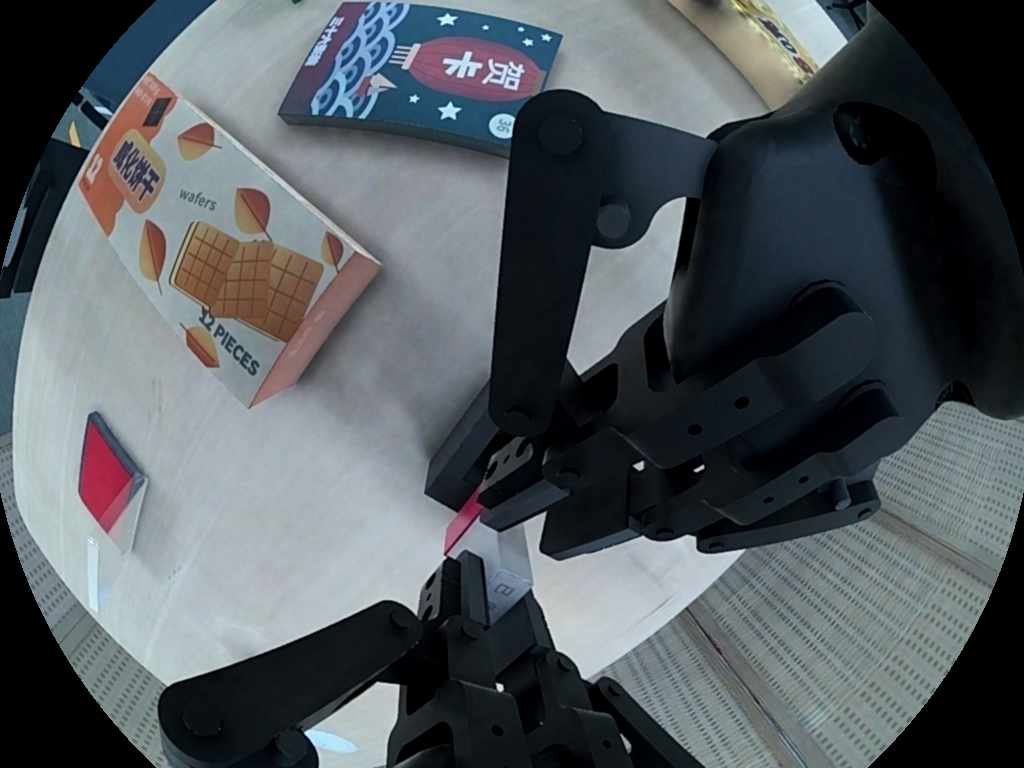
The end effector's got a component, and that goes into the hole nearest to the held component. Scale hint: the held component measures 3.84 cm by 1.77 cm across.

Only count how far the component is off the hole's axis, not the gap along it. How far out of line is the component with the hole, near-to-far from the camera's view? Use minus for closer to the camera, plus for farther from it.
+23.2 mm
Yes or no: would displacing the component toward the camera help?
Yes
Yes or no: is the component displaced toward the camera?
No
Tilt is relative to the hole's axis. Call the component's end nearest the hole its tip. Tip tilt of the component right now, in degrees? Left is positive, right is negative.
-2°
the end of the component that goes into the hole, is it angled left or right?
right
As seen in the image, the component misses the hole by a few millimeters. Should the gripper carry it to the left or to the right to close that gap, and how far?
To the right, 15.5 mm
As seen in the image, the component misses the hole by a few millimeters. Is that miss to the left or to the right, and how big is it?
To the left, 15.5 mm
